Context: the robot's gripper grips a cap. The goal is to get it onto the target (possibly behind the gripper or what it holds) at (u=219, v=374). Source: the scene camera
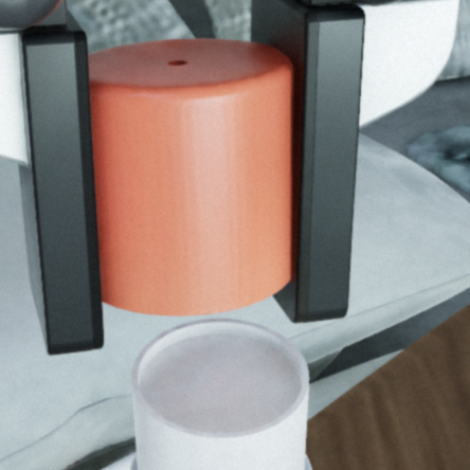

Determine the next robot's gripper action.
Tilt the cap's top 13° to the near side, pivoting on its lower end. Shift the cap 4 mm right and 3 mm to the near side. Then guide it straight on.
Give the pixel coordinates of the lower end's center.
(185, 269)
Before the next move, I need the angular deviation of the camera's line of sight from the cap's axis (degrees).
66°
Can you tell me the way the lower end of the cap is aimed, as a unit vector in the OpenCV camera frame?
[0.06, 0.90, 0.42]
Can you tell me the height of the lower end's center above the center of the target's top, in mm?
15 mm
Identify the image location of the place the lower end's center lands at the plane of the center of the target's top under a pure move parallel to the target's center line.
(187, 357)
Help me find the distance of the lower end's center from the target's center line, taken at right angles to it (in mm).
5 mm
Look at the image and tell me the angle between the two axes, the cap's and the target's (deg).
13°
